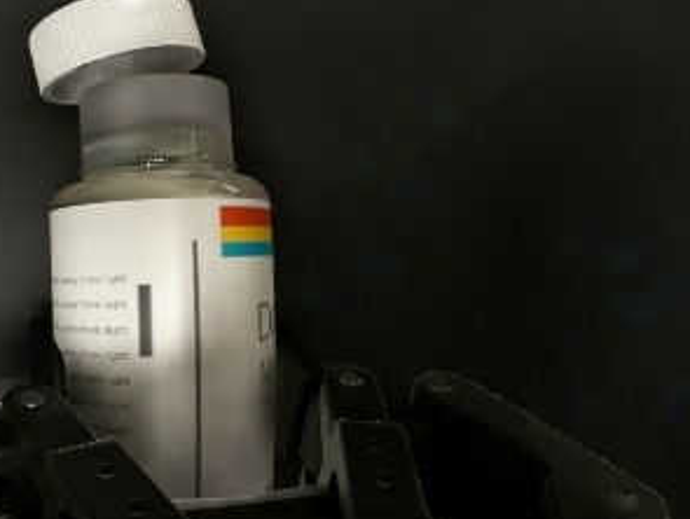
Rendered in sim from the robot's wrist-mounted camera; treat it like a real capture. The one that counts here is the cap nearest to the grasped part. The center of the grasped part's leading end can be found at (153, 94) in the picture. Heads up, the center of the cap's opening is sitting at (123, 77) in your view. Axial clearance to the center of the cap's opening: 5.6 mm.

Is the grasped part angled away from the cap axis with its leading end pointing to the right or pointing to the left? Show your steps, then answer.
Leading end at (153, 94)
50 mm back along its center line: (163, 311)
If it were straight, that would be at (203, 305)
The difference has a component of 40.6 px to the left
At about 4.39 px/mm, that's 40.6 / 4.39 = 9.2 mm
Its tail end leans asin(9.2 / 50) = 11° that way, so its leading end points to the right
Answer: right
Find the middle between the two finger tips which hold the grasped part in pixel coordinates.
(151, 343)
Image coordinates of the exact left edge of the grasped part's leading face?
(79, 99)
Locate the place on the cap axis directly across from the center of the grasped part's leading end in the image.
(129, 99)
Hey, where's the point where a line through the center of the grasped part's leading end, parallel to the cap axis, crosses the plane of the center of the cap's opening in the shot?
(147, 71)
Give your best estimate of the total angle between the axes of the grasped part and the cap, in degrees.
11
